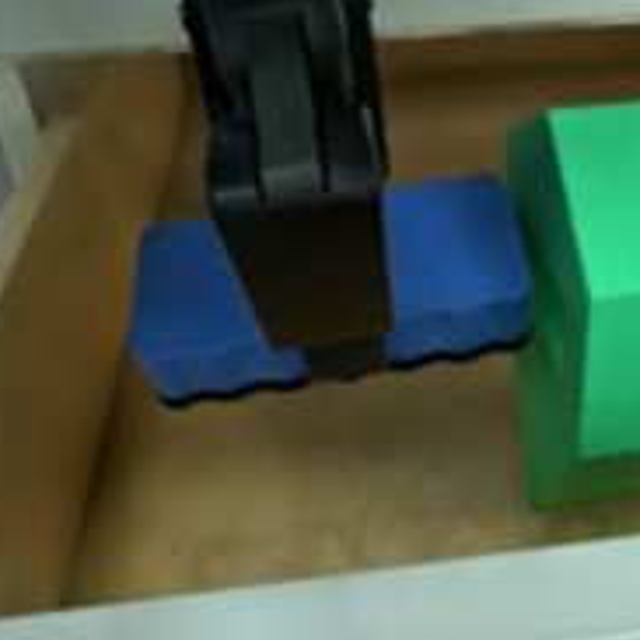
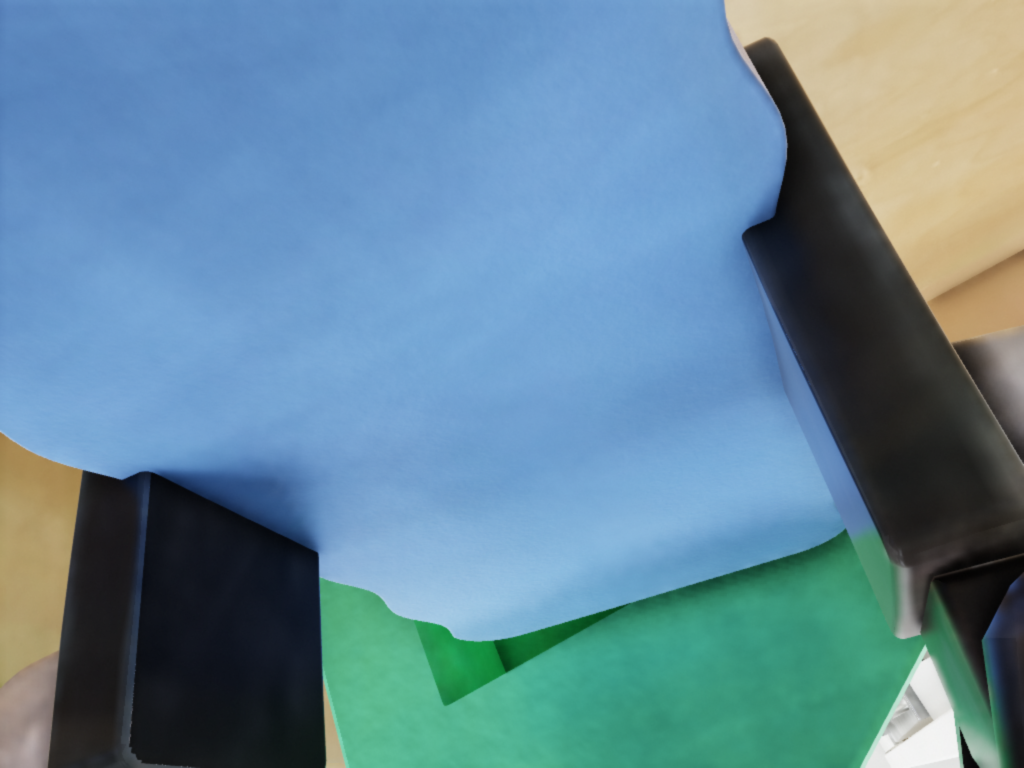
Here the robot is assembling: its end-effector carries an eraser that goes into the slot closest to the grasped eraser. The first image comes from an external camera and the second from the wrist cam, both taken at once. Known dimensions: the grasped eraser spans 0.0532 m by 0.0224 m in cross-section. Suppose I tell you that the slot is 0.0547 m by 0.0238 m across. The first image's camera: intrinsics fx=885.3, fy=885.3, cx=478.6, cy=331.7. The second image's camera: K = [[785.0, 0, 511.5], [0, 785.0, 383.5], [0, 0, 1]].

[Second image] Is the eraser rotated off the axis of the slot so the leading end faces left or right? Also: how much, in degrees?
1° right
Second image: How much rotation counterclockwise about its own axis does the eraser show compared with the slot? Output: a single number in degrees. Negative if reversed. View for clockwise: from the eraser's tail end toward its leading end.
-12
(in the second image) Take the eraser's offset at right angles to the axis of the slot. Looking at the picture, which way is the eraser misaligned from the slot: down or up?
Up
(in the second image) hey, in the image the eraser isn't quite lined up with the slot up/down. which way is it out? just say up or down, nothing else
up
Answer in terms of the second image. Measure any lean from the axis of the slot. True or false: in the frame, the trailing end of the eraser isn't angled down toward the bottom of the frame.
True
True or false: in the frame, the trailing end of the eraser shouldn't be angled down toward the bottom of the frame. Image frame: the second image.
False
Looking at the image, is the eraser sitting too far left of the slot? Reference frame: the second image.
No
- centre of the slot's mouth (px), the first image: (538, 282)
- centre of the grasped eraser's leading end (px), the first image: (519, 255)
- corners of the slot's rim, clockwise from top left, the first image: (518, 198), (565, 304), (561, 376), (517, 265)
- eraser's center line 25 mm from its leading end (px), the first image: (434, 269)
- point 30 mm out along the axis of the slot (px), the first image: (434, 294)
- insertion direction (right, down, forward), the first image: [0.98, -0.12, 0.14]
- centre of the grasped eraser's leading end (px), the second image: (634, 520)
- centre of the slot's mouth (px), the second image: (570, 543)
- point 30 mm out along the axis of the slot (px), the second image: (486, 481)
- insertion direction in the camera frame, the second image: [0.39, 0.40, 0.83]
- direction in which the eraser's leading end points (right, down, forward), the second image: [0.40, 0.46, 0.79]
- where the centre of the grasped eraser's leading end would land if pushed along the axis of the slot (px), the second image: (640, 526)
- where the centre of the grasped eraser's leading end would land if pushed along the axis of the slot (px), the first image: (530, 254)
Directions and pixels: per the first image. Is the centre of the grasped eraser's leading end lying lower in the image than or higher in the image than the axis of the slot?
higher
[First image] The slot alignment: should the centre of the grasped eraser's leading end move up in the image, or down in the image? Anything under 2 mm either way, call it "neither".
down
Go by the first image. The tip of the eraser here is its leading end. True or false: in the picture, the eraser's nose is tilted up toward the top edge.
True
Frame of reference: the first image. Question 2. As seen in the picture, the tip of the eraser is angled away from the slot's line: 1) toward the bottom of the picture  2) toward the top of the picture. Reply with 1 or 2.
2
